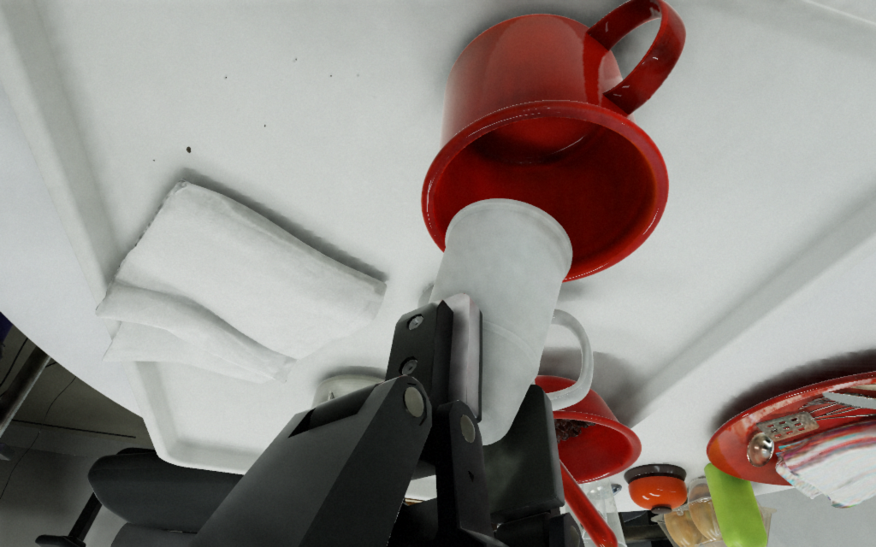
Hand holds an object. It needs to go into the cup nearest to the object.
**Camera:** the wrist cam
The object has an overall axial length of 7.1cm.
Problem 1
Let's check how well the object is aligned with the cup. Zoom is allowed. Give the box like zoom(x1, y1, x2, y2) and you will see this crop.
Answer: zoom(330, 0, 840, 510)
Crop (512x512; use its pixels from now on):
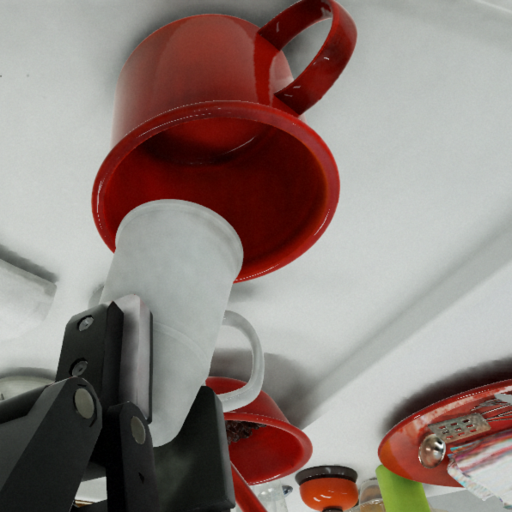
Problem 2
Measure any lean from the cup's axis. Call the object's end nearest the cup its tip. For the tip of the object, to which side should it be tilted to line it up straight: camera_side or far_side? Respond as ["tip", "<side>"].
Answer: ["tip", "camera_side"]
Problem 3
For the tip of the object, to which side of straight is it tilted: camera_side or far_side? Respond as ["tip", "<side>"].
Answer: ["tip", "far_side"]
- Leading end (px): (178, 249)
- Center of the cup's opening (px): (211, 213)
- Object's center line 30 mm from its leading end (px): (159, 312)
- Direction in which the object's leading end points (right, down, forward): [0.29, -0.71, 0.64]
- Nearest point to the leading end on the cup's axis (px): (214, 249)
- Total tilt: 14 deg
